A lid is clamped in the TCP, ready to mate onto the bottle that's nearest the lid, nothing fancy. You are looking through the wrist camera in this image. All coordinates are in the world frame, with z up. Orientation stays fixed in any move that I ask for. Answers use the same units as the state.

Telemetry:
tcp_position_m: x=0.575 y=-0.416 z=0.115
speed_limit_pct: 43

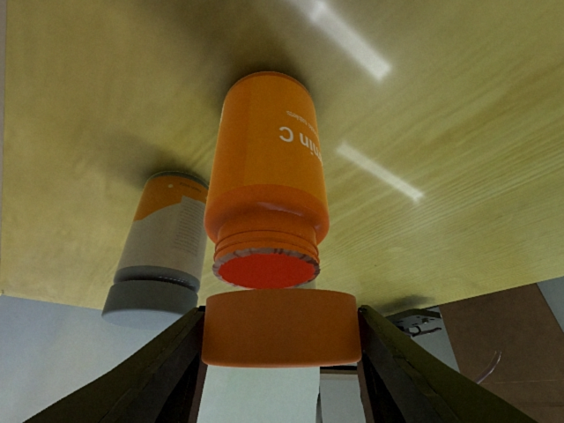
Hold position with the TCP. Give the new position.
x=0.575 y=-0.416 z=0.115
